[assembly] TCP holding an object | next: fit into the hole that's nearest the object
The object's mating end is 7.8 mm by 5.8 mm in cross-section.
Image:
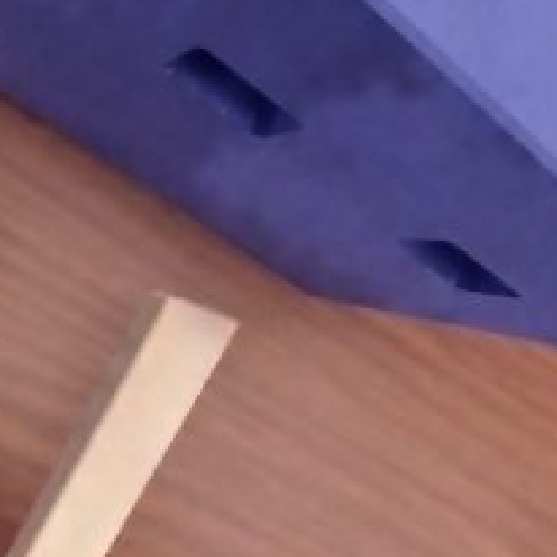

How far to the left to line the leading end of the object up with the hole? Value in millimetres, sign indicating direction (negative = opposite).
6.5
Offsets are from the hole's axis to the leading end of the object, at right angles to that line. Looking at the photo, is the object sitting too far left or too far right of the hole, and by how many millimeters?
Too far right, 6.5 mm
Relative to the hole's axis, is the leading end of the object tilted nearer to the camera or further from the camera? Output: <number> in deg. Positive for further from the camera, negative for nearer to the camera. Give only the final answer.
2
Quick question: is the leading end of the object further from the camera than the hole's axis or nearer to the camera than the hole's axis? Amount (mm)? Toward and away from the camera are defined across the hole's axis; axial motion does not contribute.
nearer, 5.5 mm
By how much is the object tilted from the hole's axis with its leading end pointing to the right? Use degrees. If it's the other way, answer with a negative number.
0
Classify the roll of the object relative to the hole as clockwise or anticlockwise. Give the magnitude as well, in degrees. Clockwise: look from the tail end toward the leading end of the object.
clockwise, 1°
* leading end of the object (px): [199, 299]
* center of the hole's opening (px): [231, 96]
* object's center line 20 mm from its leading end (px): [99, 484]
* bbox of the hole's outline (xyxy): [161, 44, 306, 139]
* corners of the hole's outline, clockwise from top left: [161, 67], [199, 44], [306, 128], [257, 139]
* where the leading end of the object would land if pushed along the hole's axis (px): [302, 113]
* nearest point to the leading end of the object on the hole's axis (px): [139, 271]
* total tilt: 2°
